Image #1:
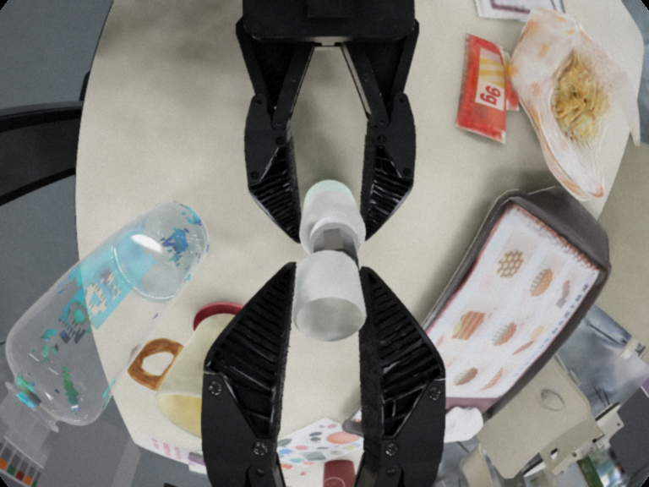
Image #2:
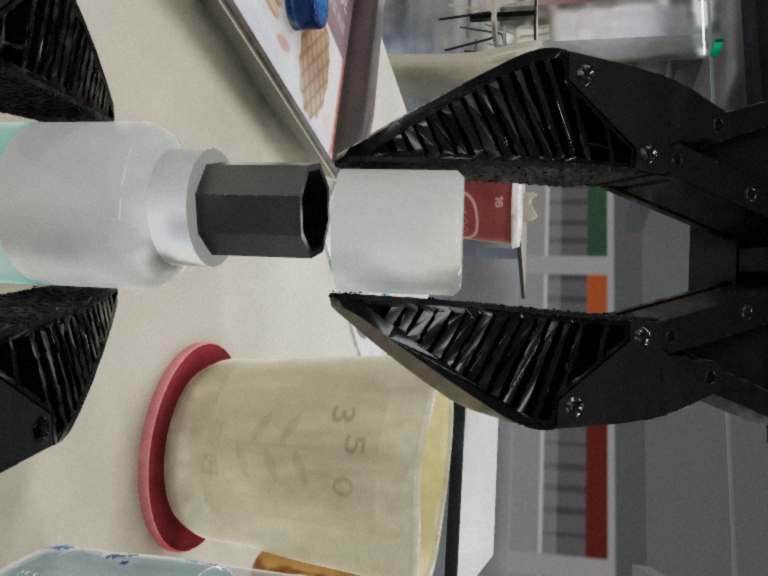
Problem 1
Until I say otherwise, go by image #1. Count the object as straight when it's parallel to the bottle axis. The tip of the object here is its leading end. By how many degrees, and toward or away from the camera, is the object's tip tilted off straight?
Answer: 6.3 degrees, toward the camera.
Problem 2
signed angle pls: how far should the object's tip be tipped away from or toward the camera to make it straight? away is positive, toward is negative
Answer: +6.3°
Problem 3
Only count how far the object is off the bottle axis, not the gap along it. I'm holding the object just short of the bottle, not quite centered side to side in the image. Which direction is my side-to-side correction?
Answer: Rightward.
